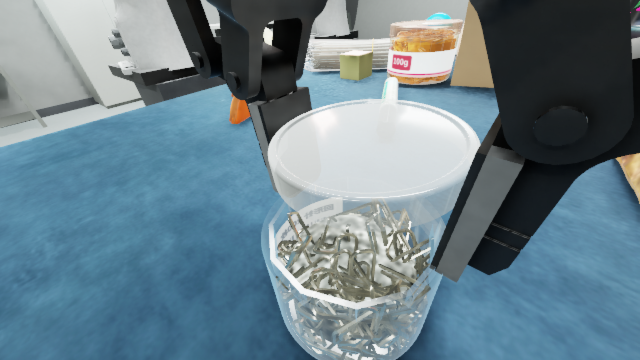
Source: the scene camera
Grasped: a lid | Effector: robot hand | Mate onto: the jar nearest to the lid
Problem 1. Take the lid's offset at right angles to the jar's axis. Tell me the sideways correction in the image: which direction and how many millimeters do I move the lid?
Left, 3.9 mm
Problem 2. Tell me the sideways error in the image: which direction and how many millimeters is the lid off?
Right, 3.9 mm
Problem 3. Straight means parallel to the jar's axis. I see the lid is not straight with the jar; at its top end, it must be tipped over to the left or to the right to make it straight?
It must be tipped to the right.
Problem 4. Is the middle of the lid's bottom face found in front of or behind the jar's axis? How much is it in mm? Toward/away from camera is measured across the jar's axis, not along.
13.2 mm behind
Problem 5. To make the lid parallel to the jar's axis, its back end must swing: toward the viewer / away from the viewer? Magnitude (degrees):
2.0° away
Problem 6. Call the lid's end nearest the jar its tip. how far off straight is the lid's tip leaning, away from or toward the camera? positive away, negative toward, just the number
+2.0°
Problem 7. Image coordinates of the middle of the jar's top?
(350, 224)
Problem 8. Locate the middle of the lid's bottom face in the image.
(365, 159)
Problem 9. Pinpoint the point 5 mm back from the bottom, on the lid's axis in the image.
(365, 145)
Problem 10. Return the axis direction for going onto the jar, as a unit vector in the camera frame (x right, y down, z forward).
[0.07, 0.81, 0.58]
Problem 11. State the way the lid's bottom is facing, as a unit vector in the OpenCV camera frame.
[0.11, 0.79, 0.60]
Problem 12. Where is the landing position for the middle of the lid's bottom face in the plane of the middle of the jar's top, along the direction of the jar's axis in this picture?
(363, 197)
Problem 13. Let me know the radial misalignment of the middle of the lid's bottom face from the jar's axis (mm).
13.8
